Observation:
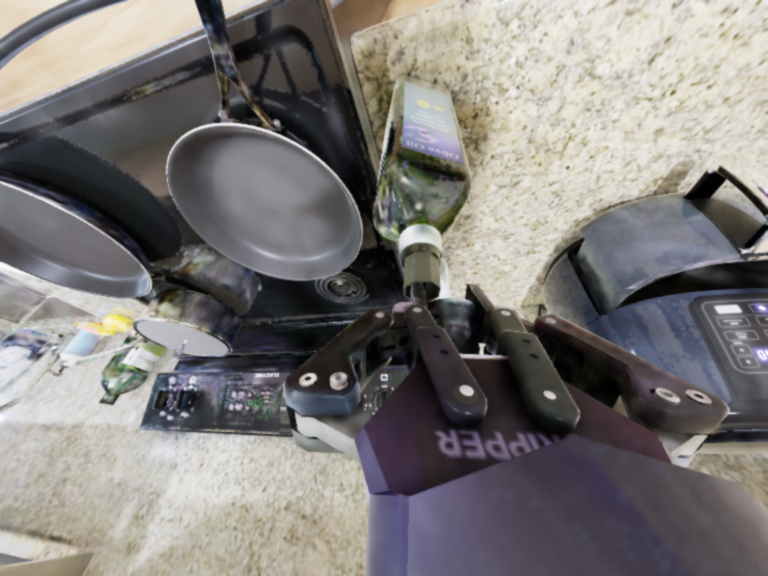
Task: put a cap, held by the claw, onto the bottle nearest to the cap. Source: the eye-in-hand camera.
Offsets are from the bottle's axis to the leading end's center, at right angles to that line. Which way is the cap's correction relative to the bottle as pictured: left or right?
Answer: Left
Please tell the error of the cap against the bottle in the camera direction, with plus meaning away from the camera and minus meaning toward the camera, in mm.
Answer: -2.7 mm
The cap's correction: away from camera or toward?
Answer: Away from the camera.
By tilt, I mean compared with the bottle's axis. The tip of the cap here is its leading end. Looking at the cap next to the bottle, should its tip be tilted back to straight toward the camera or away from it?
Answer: Its tip should be tilted back away from the camera.
